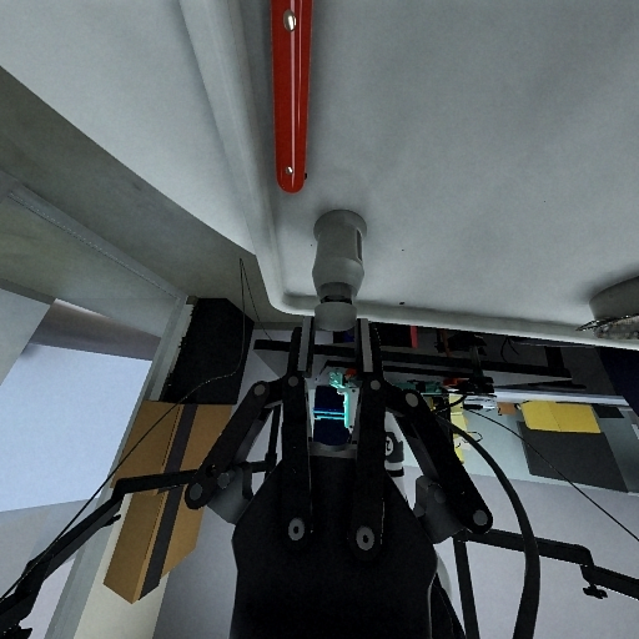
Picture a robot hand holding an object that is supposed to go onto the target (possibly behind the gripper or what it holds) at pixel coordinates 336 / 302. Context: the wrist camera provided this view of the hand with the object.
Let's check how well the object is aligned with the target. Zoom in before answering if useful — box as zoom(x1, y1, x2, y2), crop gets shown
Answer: zoom(270, 250, 400, 380)
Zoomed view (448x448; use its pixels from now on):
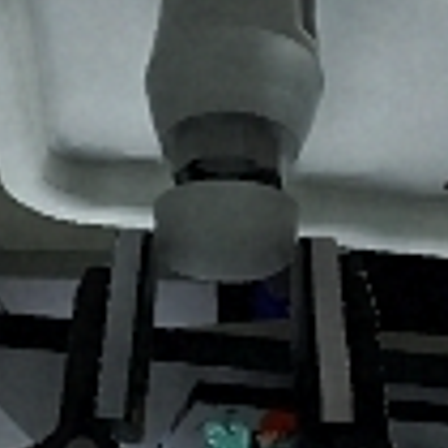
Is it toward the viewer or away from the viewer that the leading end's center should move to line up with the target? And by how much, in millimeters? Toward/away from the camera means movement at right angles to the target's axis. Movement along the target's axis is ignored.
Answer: 3 mm away
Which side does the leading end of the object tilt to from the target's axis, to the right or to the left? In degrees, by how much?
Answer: 1.1° left
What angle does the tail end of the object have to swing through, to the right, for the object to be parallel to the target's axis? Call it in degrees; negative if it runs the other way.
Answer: -1.1
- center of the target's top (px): (228, 183)
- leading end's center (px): (225, 214)
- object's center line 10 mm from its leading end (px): (224, 260)
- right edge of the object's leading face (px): (300, 216)
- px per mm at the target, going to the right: 4.8
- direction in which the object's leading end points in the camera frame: [0.06, -0.92, 0.38]
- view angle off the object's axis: 65.4°
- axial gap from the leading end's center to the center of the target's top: 9 mm
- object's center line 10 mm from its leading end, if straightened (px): (223, 260)
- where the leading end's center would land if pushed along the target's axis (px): (227, 176)
